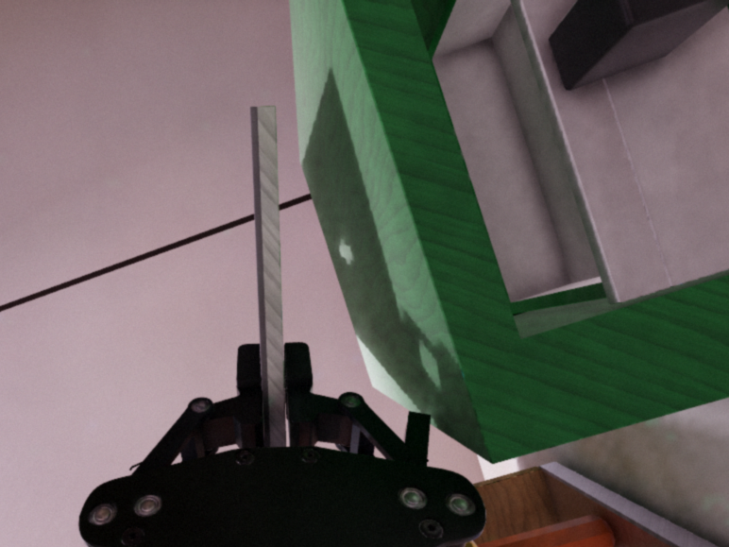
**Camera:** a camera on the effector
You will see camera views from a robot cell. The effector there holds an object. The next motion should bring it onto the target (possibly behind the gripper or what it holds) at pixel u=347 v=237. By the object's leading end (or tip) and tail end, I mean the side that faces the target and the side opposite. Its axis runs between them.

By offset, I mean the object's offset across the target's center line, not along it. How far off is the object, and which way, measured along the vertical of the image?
10.3 mm toward the bottom
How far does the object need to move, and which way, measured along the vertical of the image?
10.3 mm toward the top
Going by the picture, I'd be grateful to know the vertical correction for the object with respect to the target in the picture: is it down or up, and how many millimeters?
Up, 10.3 mm
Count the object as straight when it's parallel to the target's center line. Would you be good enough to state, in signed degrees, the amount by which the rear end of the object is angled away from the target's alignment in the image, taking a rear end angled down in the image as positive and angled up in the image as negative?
-16°
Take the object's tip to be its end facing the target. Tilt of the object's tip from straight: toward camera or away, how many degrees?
Away, 2°
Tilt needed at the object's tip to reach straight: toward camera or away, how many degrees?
Toward, 2°
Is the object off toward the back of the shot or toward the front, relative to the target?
Toward the back
